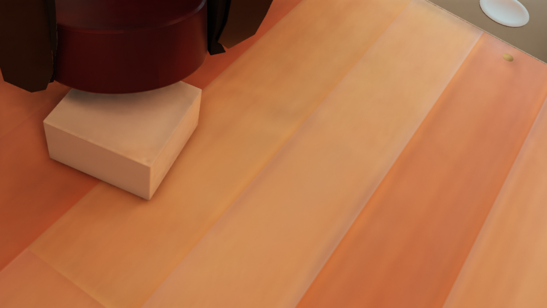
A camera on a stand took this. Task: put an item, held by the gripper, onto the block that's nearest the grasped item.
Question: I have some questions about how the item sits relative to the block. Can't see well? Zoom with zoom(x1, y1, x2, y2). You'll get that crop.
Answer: zoom(0, 0, 300, 300)
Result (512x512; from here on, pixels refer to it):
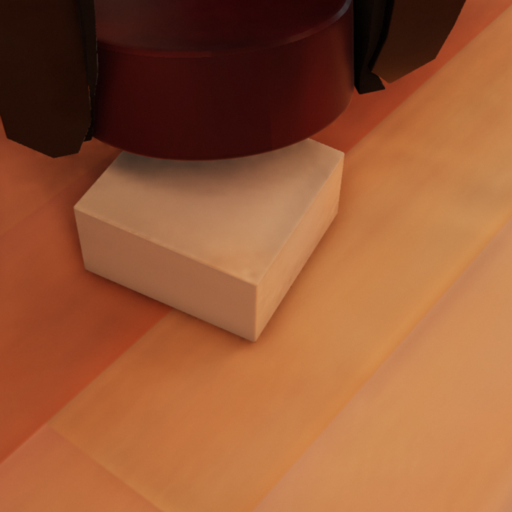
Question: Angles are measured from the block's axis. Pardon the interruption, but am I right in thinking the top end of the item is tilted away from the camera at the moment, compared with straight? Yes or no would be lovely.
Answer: Yes
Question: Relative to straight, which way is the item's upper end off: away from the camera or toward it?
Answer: Its upper end is off away from the camera.
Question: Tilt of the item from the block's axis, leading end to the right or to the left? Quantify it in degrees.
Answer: Right, 5°
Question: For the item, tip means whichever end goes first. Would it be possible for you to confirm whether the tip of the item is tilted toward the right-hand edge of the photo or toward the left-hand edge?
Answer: It is tilted toward the right-hand edge.
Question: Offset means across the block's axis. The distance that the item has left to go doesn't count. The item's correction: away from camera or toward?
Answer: Toward the camera.
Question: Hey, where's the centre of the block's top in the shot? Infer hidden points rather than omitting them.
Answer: [215, 178]
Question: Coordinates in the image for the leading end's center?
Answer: [216, 96]
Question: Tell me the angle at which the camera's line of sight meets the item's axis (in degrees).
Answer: 64°
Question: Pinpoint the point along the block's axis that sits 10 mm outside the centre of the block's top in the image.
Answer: [214, 131]
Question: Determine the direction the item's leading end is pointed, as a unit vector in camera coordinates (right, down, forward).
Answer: [-0.03, 0.82, 0.58]
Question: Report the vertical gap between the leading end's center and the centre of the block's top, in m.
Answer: 0.0097 m
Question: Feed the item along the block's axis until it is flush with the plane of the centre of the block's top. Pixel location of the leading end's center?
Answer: [217, 142]
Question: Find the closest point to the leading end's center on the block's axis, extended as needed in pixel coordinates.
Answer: [214, 133]
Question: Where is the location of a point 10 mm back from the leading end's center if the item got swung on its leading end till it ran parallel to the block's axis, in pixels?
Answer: [215, 44]
